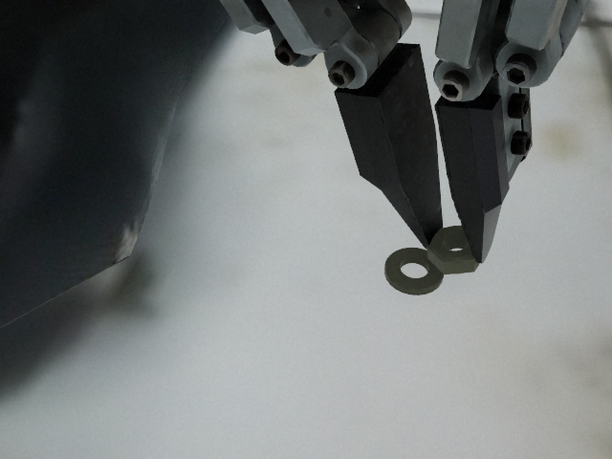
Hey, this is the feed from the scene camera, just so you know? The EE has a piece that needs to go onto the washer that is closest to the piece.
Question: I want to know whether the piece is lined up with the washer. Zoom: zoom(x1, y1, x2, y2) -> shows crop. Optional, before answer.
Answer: zoom(330, 160, 560, 390)
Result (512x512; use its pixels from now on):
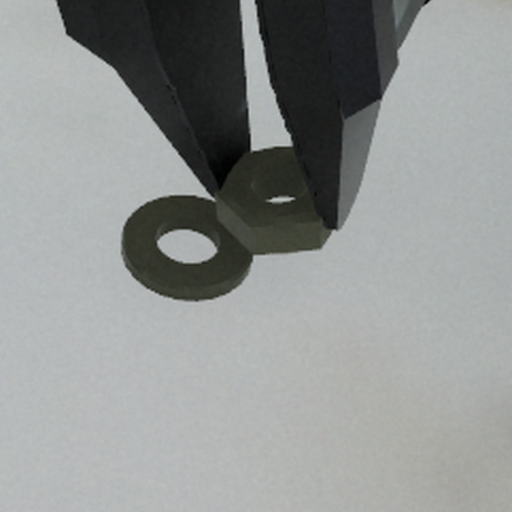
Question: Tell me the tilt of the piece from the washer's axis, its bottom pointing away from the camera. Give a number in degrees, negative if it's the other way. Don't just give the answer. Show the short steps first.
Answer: If it were straight, the piece would be seen about 45° from end-on
It's seen about 46° from end-on
Its rear end leans 46 - 45 = 1° away from the camera, so its bottom points towards the camera
=> -1
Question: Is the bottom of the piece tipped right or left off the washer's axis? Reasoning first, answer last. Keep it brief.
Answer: Bottom at (282, 218)
10 mm back along its center line: (276, 159)
If it were straight, that would be at (294, 161)
The difference has a component of 17.9 px left
At about 8.42 px/mm, that's 17.9 / 8.42 = 2.1 mm
Its rear end leans asin(2.1 / 10) = 12° that way, so its bottom points right
=> Right
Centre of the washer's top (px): (187, 239)
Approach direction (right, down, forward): [0.03, 0.72, 0.69]
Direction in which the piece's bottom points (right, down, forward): [0.23, 0.75, 0.63]
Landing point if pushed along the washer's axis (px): (274, 257)
